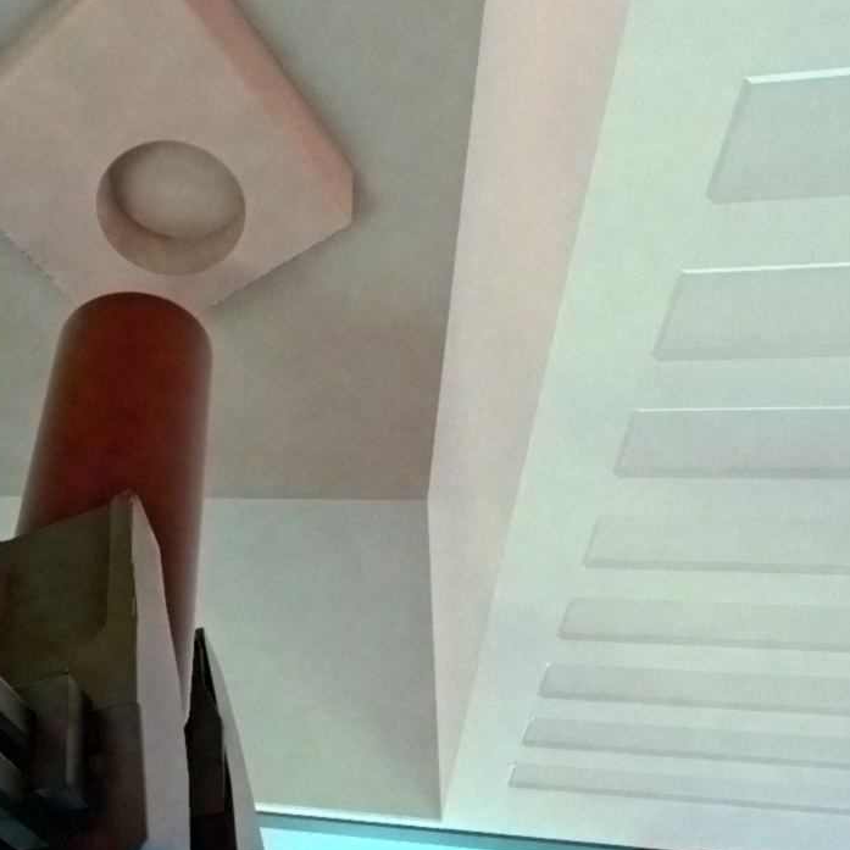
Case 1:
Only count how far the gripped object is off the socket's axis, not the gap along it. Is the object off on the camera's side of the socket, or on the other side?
the other side
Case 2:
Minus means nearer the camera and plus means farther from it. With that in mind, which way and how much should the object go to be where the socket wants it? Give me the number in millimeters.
-7.0 mm
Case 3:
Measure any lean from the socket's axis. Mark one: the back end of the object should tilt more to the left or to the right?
left
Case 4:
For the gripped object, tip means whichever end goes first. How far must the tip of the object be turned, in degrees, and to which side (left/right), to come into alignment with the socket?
3.9 degrees, right
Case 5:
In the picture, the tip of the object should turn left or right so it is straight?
right
